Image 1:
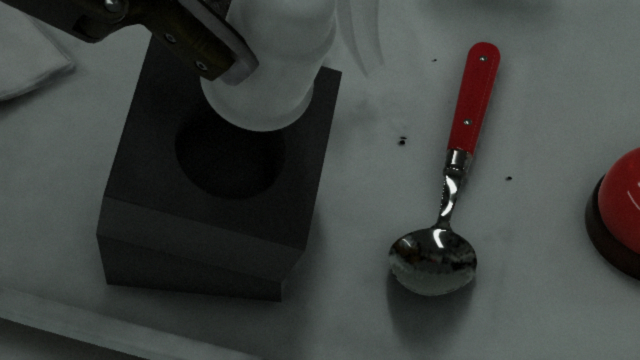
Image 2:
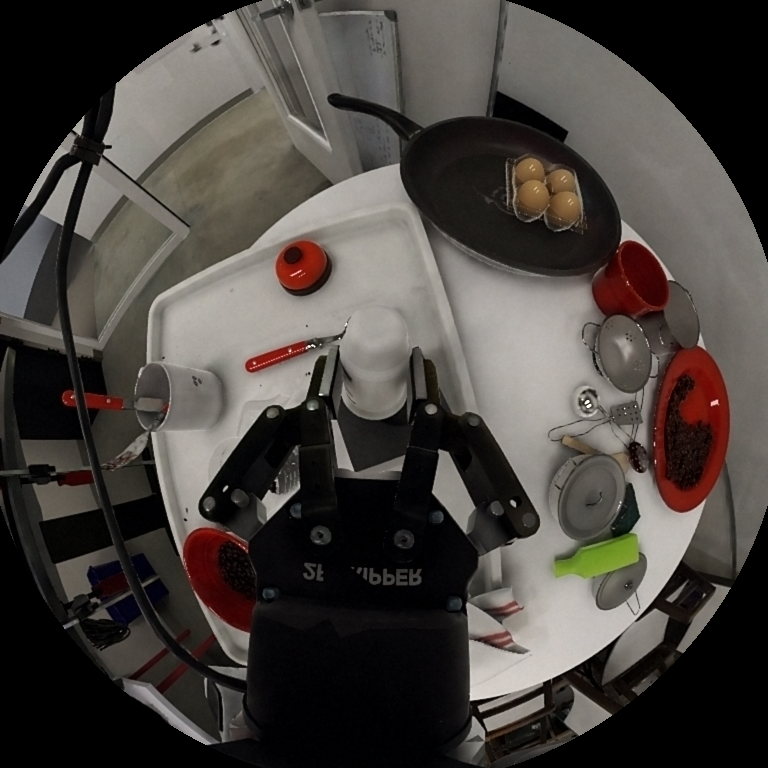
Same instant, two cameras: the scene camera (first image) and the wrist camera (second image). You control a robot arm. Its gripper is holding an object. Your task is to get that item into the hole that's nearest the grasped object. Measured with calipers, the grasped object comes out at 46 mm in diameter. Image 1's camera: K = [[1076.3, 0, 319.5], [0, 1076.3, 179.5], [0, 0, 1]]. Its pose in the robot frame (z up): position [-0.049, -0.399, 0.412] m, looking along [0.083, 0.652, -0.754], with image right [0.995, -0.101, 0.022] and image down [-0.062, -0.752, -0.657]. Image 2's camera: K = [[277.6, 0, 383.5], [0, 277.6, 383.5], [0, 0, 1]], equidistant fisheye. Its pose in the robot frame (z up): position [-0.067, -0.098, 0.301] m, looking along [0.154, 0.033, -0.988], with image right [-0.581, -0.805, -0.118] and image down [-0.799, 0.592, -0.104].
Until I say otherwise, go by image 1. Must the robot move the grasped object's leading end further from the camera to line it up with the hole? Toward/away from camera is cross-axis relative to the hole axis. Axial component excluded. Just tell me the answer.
no

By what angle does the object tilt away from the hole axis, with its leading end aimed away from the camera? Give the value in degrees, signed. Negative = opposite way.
0.5

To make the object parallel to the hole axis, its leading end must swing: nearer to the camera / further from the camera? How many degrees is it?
0.5° nearer
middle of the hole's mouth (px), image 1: (230, 146)
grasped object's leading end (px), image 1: (257, 78)
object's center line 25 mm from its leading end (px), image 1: (270, 49)
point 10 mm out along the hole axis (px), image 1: (235, 136)
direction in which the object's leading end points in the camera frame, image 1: [-0.25, 0.37, 0.90]
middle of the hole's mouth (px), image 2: (397, 397)
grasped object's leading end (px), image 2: (374, 388)
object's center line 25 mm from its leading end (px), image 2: (375, 370)
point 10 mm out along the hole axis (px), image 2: (398, 392)
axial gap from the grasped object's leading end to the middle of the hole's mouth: 27 mm
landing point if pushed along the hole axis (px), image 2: (374, 403)
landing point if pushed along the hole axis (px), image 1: (244, 108)

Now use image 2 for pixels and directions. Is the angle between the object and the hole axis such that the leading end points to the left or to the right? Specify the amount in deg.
0.4° left
